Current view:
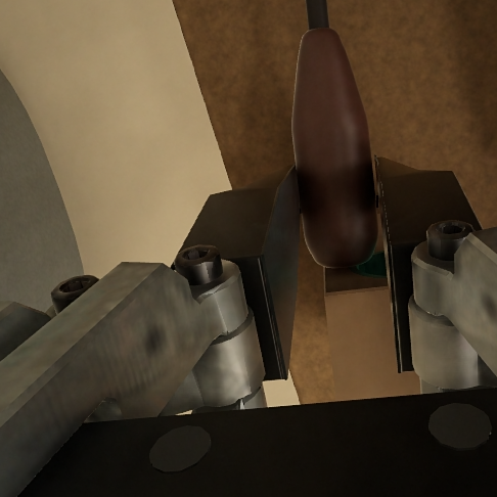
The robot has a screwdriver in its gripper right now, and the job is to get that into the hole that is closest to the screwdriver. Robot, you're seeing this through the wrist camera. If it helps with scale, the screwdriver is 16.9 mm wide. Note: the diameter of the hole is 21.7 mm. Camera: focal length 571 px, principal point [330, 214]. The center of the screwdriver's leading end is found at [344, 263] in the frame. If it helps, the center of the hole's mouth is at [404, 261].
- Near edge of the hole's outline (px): [408, 275]
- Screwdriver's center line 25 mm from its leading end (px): [332, 154]
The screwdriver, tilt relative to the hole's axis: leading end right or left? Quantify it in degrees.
0°
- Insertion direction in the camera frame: [0.11, 0.98, 0.17]
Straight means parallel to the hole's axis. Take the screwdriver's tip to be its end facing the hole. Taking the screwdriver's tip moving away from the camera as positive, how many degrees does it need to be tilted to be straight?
3°
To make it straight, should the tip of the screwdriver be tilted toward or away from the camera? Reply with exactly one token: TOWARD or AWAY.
AWAY
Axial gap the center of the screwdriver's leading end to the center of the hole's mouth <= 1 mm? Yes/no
Yes
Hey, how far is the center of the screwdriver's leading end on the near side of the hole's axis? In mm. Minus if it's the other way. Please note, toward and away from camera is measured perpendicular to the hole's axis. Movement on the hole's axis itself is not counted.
-1.0
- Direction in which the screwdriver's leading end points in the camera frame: [0.11, 0.99, 0.12]
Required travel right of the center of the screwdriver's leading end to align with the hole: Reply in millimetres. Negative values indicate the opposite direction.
13.5
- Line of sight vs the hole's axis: 75°
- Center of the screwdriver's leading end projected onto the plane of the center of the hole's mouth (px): [344, 265]
